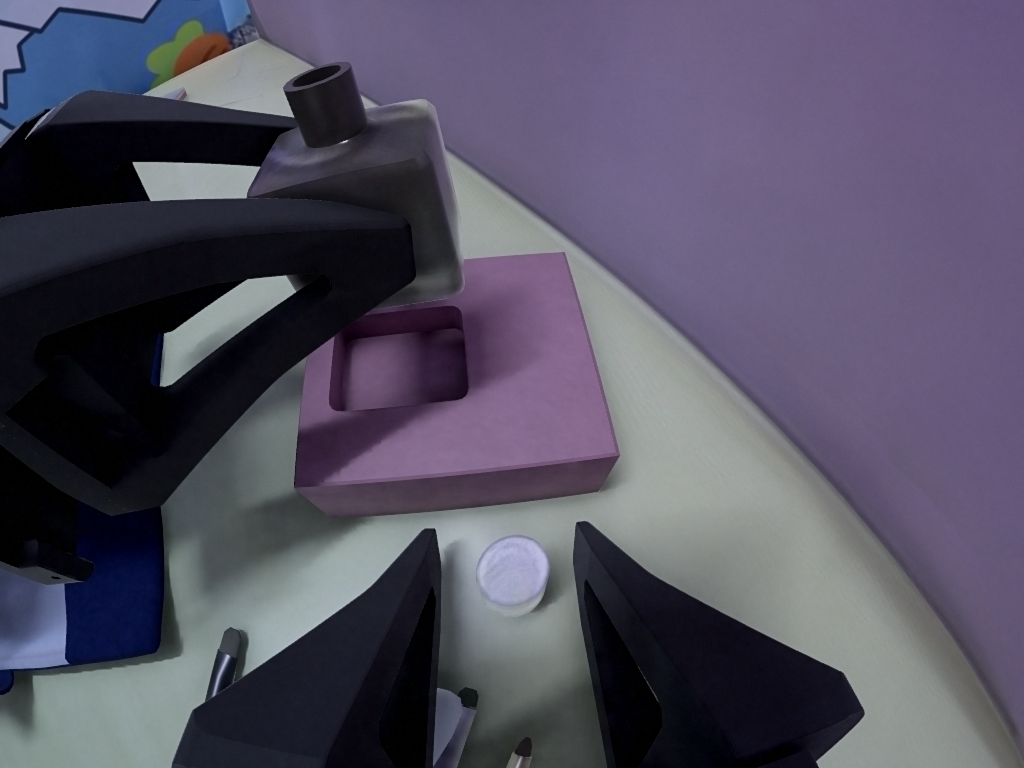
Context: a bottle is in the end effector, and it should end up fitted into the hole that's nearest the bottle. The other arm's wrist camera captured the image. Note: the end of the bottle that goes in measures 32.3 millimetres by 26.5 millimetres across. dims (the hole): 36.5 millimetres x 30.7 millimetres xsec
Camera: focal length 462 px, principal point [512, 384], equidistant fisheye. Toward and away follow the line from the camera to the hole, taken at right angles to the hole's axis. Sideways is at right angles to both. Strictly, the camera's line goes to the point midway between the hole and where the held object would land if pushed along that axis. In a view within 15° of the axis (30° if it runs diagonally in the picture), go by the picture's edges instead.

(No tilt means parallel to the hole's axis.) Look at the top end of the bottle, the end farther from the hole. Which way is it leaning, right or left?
Left

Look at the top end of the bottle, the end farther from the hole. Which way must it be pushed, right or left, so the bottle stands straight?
Right

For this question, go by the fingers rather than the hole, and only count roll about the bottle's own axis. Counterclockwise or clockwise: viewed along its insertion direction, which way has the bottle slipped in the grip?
It has slipped clockwise in the grip.

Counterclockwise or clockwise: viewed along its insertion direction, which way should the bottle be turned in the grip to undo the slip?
It should be turned counterclockwise in the grip.

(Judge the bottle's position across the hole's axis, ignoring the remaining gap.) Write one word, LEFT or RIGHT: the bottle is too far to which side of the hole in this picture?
RIGHT

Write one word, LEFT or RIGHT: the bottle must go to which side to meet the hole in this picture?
LEFT

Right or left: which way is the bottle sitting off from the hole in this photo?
right
